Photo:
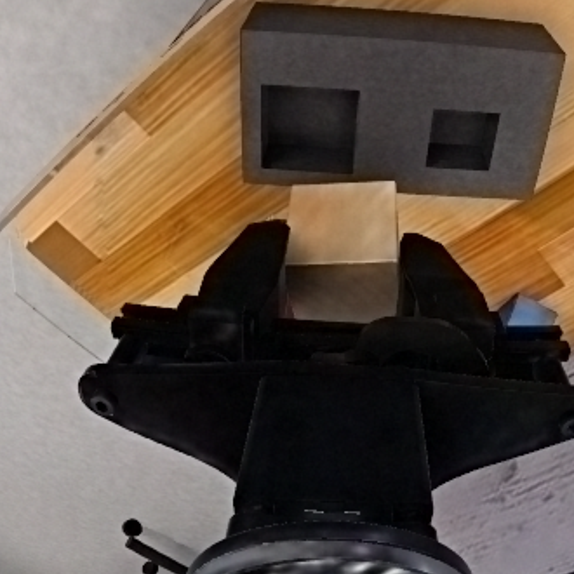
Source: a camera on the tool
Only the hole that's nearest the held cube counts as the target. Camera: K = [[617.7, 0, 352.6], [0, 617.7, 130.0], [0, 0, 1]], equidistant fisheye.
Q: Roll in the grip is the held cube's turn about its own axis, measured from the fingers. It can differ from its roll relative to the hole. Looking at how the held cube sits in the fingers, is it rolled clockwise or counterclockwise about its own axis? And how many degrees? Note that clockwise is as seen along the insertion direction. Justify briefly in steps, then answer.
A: Across its leading end, its midline runs from (299, 219) to (397, 215)
Square in the fingers, that would run from (298, 215) to (397, 220)
So it's rolled about 8° counterclockwise
So: 8° counterclockwise

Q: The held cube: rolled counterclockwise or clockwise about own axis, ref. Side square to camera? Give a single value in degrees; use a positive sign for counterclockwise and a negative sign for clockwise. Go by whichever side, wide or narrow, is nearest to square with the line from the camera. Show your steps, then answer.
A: Across its leading end, its midline runs from (299, 219) to (397, 215)
Square to the camera, that would run from (298, 215) to (397, 220)
So it's rolled about 8° counterclockwise
So: 8

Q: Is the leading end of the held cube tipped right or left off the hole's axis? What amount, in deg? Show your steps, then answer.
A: Leading end at (348, 218)
20 mm back along its center line: (345, 270)
If it were straight, that would be at (346, 262)
The difference has a component of 0.0 px left
At about 3.67 px/mm, that's 0.0 / 3.67 = 0.0 mm
Its tail end leans asin(0.0 / 20) = 0° that way
So: 0°

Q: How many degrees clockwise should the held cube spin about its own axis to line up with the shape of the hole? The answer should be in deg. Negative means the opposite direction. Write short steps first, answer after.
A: Across its leading end, its midline runs from (299, 219) to (397, 215)
Matched to the hole, that would run from (298, 214) to (397, 221)
So it's rolled about 9° counterclockwise
So: 9

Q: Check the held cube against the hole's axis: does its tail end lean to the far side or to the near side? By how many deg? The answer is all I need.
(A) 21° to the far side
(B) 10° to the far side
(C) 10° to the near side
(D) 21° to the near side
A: B

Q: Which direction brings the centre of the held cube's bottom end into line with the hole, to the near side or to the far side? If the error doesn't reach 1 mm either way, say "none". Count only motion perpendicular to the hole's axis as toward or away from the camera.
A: near side

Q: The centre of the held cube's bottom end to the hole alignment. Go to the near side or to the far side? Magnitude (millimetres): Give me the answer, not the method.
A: 8.7 mm to the near side

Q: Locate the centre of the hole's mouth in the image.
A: (308, 130)

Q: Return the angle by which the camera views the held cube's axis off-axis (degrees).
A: 46

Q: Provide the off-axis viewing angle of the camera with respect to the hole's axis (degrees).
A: 29

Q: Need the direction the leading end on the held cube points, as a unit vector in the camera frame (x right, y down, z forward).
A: [0.03, -0.62, 0.79]

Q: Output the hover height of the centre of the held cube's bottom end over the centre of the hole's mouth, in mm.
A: 35.1

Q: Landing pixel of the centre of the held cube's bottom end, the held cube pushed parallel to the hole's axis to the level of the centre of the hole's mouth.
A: (350, 157)

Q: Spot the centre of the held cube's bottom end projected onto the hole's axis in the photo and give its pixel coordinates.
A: (299, 189)
